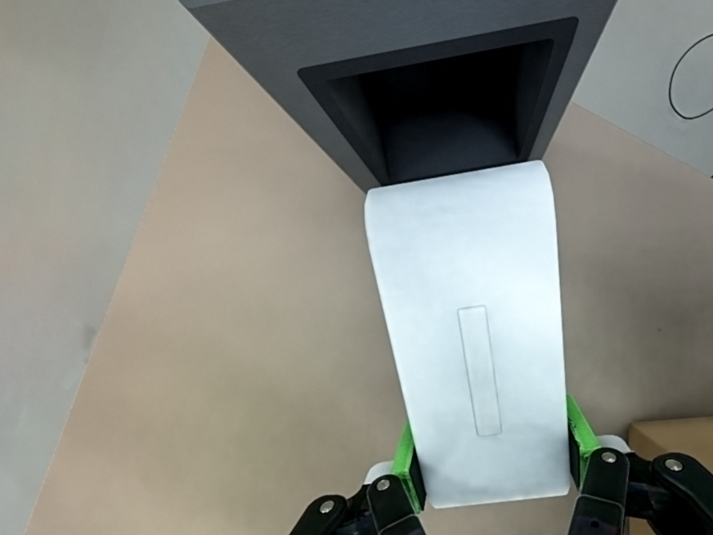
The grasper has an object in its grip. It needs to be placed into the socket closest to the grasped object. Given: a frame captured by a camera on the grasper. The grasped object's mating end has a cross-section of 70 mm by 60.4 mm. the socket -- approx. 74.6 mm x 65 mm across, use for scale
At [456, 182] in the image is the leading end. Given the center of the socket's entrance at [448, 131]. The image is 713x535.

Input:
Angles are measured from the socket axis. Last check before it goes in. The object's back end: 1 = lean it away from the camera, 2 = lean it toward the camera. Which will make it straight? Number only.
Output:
2
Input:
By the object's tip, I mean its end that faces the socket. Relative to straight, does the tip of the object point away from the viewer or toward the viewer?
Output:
toward
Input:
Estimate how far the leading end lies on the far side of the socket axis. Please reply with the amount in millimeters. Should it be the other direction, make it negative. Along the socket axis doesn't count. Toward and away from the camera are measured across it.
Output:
0.2
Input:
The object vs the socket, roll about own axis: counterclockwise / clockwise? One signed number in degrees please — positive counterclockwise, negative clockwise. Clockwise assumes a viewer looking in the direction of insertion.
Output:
2
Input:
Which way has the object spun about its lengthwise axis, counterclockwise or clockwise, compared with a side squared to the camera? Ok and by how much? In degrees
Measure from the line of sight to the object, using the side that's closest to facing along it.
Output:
Counterclockwise, 2 deg
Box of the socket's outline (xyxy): [321, 36, 557, 182]
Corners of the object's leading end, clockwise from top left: [365, 184], [543, 154], [524, 180], [395, 202]
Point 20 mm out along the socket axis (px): [456, 186]
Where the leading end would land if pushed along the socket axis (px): [448, 131]
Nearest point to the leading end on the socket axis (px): [455, 182]
